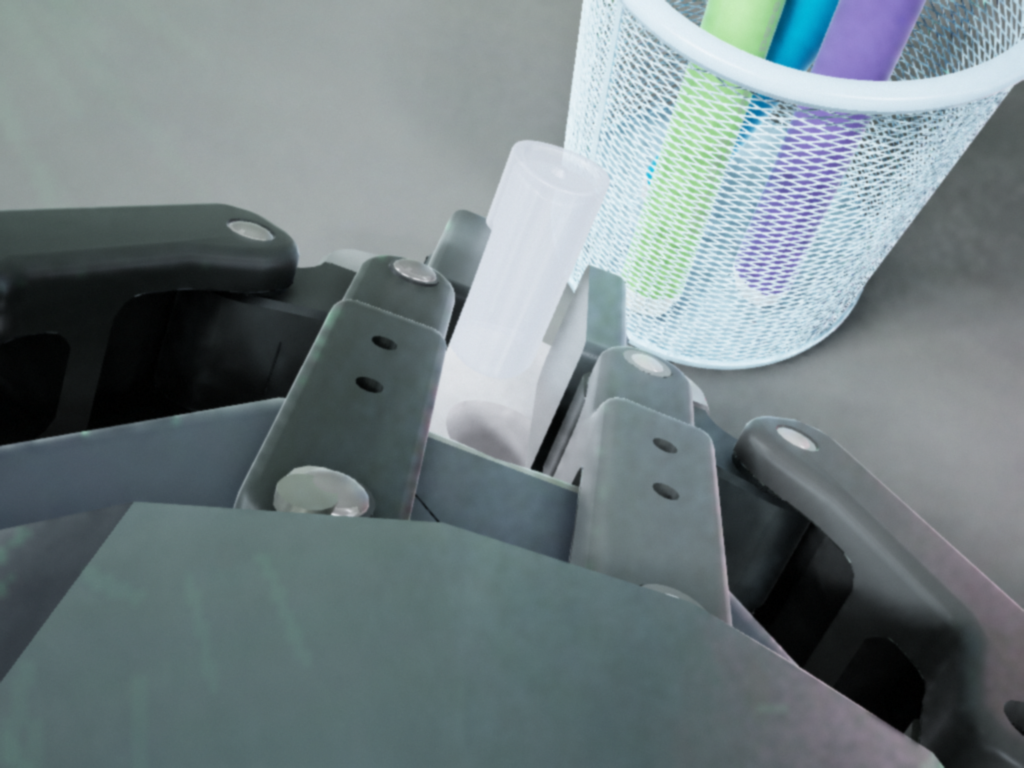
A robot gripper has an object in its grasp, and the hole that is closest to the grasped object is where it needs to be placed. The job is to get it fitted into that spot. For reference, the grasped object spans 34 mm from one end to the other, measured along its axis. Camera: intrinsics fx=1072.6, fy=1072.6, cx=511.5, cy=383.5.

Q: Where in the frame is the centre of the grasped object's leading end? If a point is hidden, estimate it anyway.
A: (489, 349)
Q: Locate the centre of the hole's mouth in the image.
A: (494, 436)
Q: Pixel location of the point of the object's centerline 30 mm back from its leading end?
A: (552, 191)
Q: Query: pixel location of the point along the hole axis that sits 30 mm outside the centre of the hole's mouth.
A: (552, 312)
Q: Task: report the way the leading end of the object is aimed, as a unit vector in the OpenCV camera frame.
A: [-0.32, 0.77, 0.55]
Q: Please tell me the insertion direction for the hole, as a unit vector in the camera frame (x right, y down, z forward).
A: [-0.31, 0.68, 0.66]
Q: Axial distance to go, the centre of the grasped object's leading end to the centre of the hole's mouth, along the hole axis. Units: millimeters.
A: 16 mm
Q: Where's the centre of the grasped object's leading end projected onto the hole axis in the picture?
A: (524, 372)
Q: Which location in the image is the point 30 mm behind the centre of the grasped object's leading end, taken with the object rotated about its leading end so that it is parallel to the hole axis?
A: (551, 205)
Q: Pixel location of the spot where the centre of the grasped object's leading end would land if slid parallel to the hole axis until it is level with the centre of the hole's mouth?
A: (461, 414)
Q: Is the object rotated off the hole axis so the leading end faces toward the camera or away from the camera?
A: Toward
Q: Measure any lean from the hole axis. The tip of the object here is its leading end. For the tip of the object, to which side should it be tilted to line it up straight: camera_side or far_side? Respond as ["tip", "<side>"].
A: ["tip", "far_side"]
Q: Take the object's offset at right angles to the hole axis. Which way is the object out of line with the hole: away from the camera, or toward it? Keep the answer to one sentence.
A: It is out of line away from the camera.
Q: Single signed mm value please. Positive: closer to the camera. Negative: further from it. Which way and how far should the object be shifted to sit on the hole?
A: 2
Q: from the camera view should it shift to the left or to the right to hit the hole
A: to the right
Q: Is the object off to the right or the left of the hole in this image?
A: The left
